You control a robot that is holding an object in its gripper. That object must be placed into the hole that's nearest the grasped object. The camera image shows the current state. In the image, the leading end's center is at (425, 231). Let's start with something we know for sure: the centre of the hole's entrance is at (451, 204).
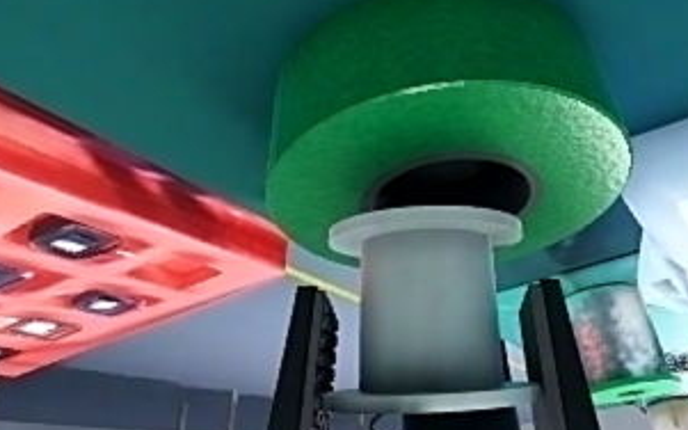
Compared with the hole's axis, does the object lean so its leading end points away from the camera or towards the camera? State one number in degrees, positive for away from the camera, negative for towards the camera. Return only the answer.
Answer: -13

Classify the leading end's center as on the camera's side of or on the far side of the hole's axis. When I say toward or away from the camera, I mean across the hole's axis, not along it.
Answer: Camera's side

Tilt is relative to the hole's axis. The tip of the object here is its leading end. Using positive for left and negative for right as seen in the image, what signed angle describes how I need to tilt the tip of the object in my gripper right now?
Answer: 4°

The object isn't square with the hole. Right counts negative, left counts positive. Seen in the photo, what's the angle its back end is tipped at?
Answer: 4°
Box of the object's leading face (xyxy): [329, 205, 521, 250]
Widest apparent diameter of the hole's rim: 160 px
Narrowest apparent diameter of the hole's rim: 78 px
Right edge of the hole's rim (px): (530, 194)
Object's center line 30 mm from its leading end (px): (430, 356)
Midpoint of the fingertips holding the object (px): (428, 292)
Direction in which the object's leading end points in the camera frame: [-0.04, -0.91, 0.40]
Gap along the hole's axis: 19.7 mm
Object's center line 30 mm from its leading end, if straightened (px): (438, 352)
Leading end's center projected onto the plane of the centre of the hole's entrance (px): (418, 168)
